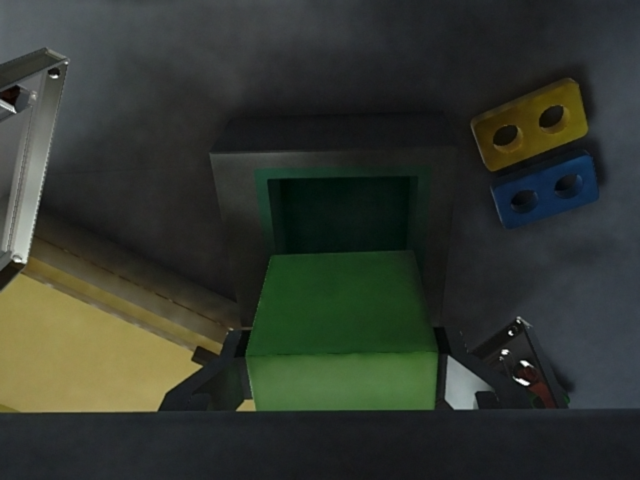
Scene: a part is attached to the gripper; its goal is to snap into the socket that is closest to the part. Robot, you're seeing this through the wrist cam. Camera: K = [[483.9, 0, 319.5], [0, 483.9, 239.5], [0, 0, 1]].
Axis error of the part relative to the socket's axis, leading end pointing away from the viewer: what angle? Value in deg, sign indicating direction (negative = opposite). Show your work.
If it were straight, the part would be seen about 40° from end-on
It's seen about 36° from end-on
Its rear end leans 40 - 36 = 4° toward the viewer, so its leading end points away from the viewer
Answer: 4
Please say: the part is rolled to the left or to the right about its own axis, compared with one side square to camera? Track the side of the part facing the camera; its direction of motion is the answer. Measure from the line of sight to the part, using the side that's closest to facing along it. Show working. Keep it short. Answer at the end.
Across its leading end, its midline runs from (277, 307) to (412, 303)
Square to the camera, that would run from (277, 304) to (412, 305)
So it's rolled about 2° to the left
Answer: left
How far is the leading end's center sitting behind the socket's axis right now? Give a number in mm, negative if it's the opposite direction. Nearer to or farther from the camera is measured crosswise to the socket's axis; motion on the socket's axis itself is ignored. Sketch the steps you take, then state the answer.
Leading end at (344, 305), socket at (343, 236)
Gap along the axis ≈ 10.6 mm
Pushed straight in, it lands at (344, 290)
Its miss has a component of 53.6 px away from the viewer
Scale that way ≈ 1.84 px/mm
Offset = 53.6 / 1.84 = 29.1 mm
Answer: 29.1
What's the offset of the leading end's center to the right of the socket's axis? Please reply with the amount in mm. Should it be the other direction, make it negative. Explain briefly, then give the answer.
Leading end at (344, 305), socket at (343, 236)
Gap along the axis ≈ 10.6 mm
Pushed straight in, it lands at (344, 290)
Its miss has a component of 3.0 px to the right
Scale that way ≈ 2.27 px/mm
Offset = 3.0 / 2.27 = 1.3 mm
Answer: 1.3
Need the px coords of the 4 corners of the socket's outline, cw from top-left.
(266, 178), (418, 175), (411, 287), (280, 288)
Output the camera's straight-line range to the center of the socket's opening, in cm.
20.6 cm
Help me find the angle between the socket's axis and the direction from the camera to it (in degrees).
32
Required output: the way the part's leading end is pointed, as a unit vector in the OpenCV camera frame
[0.04, -0.48, 0.88]
